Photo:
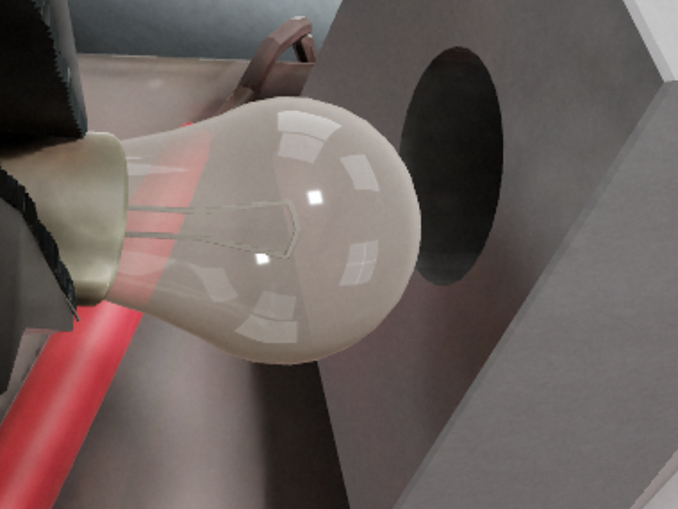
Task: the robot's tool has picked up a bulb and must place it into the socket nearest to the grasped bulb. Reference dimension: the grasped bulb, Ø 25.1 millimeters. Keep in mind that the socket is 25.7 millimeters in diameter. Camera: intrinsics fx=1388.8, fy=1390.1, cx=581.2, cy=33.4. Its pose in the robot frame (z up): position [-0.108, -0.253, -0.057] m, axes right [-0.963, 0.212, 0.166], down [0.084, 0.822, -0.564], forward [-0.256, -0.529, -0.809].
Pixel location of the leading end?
[409, 235]
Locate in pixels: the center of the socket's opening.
[446, 165]
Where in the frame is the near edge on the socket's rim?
[503, 165]
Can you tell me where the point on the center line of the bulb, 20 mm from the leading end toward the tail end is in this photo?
[210, 225]
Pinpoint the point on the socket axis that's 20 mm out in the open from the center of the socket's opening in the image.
[268, 152]
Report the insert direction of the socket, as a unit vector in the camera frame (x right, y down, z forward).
[0.85, 0.11, 0.51]
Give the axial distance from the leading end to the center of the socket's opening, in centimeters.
0.76
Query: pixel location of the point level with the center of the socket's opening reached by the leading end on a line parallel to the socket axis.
[476, 238]
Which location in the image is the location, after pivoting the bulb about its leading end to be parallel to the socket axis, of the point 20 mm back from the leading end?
[211, 227]
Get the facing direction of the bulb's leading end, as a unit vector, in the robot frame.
[-0.94, 0.02, -0.33]
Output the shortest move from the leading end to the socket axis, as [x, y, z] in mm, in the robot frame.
[1.1, -10.5, -3.2]
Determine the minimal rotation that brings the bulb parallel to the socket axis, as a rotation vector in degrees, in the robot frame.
[0, 0, 1]
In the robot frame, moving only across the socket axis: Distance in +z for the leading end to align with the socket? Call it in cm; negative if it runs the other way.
-0.32
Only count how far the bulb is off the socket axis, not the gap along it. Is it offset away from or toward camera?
Toward
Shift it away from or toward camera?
Away
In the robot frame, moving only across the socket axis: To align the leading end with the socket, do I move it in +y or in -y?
-y
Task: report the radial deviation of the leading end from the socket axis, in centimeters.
1.11
